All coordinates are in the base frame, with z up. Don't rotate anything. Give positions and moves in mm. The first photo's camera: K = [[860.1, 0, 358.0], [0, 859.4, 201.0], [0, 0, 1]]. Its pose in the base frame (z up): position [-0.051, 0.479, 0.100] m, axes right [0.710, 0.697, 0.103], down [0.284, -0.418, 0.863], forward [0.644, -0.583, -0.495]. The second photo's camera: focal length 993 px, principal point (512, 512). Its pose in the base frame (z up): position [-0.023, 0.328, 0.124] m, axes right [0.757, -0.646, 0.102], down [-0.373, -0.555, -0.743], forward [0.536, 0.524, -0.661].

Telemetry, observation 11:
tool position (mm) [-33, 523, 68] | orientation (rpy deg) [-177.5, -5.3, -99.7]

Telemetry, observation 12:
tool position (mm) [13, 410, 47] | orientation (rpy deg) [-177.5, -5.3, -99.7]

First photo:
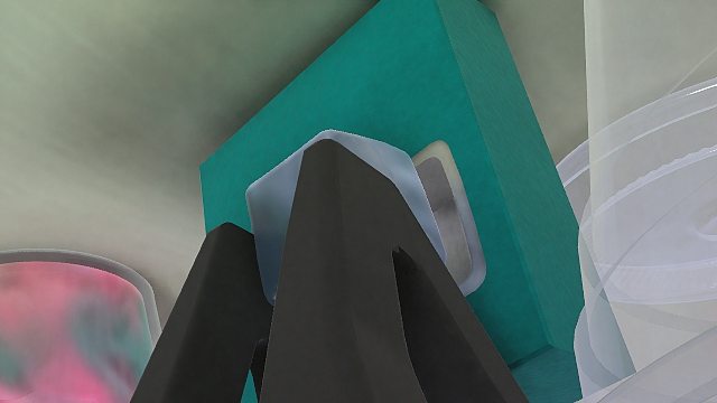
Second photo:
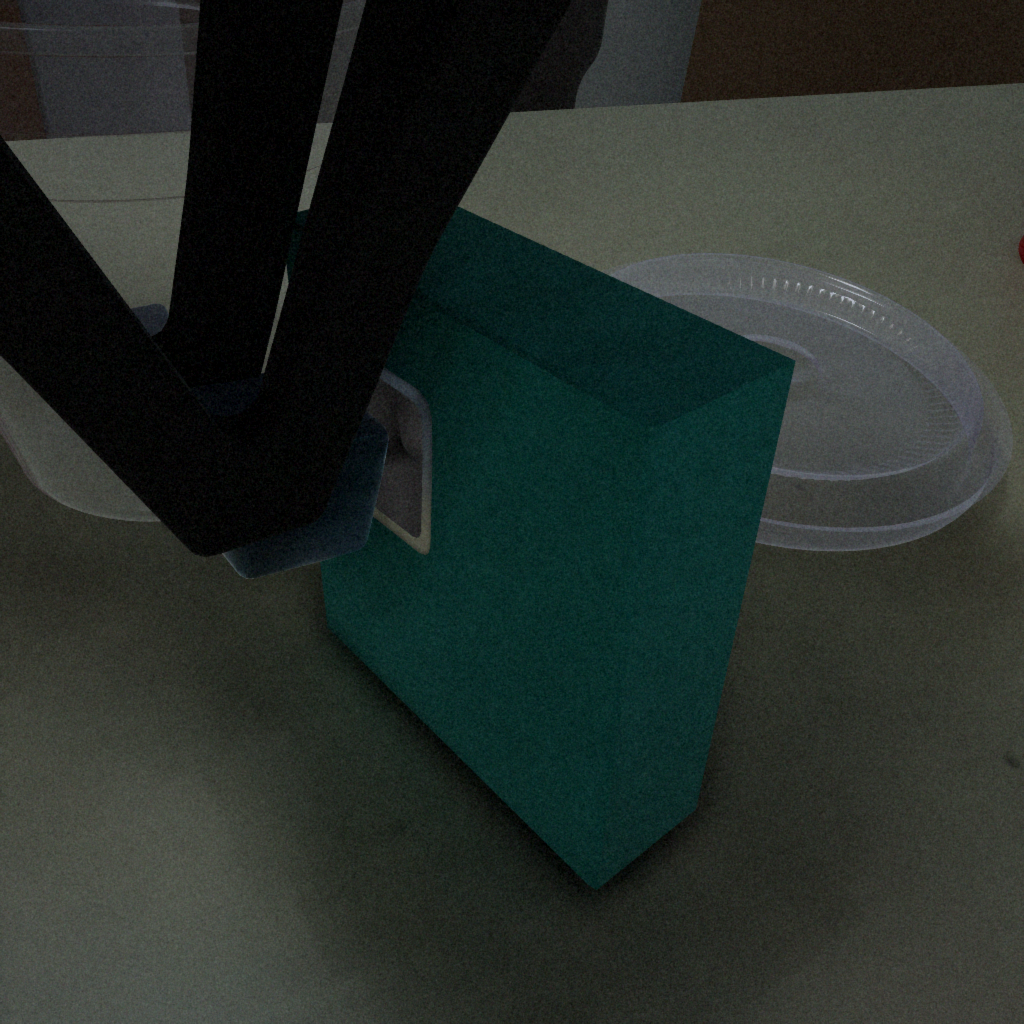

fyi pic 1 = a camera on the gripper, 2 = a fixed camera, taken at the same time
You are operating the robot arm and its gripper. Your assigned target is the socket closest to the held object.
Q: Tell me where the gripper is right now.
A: [13, 410, 47]
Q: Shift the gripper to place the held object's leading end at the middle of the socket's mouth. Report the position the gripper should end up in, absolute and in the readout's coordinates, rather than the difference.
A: [17, 410, 48]
